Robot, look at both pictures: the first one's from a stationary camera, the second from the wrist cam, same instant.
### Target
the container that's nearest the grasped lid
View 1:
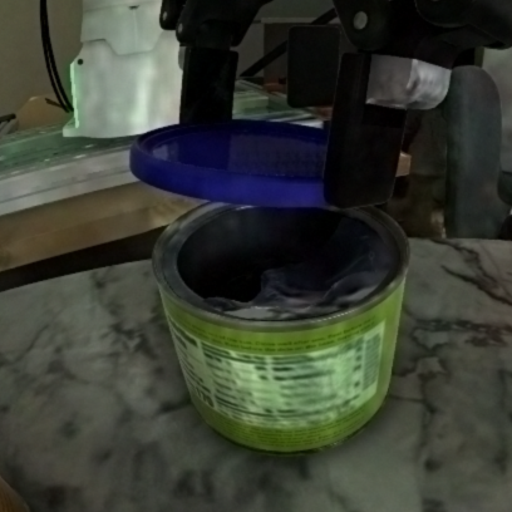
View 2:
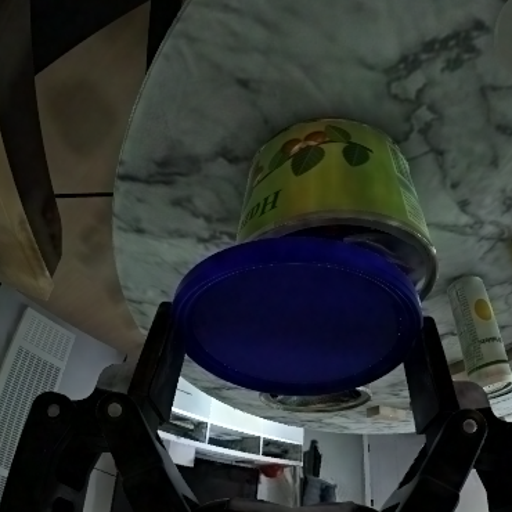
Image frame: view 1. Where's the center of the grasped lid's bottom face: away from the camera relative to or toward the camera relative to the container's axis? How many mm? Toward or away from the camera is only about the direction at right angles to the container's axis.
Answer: 14.8 mm away
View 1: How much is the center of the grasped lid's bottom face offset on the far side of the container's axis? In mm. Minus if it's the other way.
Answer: 14.8
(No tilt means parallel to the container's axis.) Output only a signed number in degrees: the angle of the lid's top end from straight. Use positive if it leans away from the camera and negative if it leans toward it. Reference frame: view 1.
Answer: 5
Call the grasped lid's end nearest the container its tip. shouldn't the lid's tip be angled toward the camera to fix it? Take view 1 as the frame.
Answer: no
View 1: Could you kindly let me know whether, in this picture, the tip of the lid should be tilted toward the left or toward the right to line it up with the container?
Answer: The tip should be tilted toward the right.
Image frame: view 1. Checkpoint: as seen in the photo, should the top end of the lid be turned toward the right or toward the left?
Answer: left
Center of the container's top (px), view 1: (280, 237)
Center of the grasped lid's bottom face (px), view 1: (262, 163)
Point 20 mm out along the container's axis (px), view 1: (278, 179)
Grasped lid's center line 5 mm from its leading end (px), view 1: (263, 148)
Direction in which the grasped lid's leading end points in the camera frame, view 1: [-0.14, 0.91, 0.39]
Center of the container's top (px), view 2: (334, 289)
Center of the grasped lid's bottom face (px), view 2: (295, 328)
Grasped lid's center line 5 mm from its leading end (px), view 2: (295, 340)
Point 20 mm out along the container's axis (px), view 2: (336, 334)
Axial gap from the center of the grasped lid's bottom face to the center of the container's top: 20.3 mm
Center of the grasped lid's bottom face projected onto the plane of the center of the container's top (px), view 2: (297, 281)
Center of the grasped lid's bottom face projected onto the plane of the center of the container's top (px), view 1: (264, 217)
